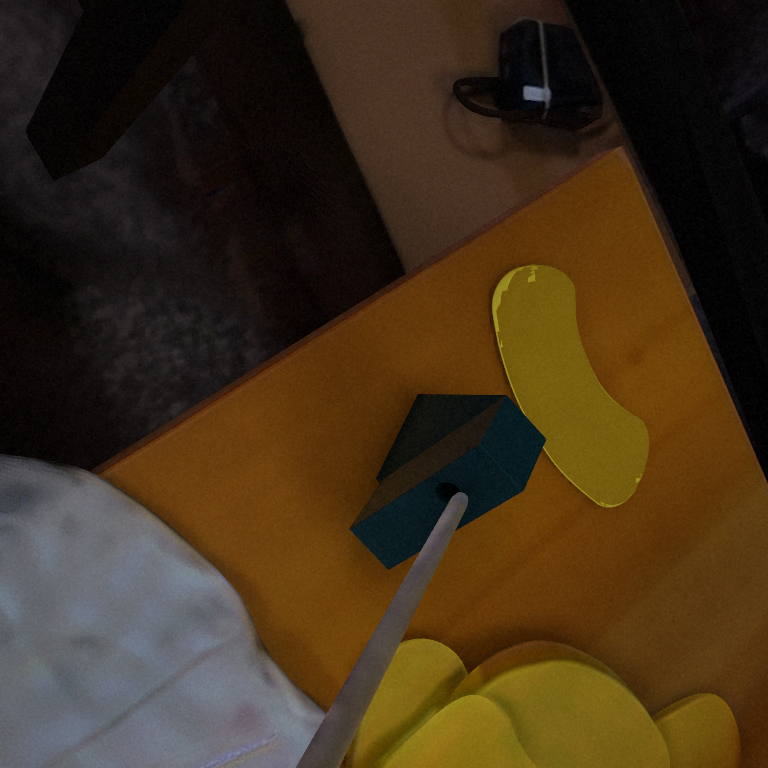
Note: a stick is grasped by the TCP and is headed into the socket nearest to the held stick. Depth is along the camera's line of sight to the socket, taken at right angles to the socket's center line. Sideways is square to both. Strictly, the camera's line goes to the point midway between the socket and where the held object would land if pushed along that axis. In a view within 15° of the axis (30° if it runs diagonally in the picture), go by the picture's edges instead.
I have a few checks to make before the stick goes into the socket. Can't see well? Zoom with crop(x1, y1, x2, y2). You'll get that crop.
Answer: crop(410, 440, 520, 550)
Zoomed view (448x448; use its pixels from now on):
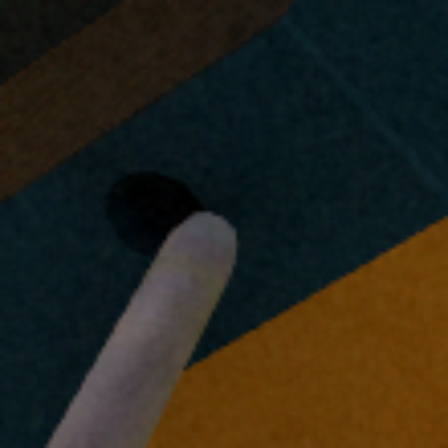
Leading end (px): (212, 231)
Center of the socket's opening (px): (157, 217)
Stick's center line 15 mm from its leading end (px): (150, 346)
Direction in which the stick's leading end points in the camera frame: [0.34, -0.40, 0.85]

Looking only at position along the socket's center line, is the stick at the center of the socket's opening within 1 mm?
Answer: Yes
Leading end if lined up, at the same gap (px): (154, 221)
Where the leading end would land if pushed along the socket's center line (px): (214, 226)
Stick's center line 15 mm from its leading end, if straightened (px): (142, 361)

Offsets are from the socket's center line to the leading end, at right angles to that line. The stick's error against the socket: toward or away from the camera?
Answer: Toward

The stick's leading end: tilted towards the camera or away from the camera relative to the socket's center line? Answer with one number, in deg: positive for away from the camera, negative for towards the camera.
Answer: 5
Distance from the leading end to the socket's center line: 4 mm
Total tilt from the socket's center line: 5°
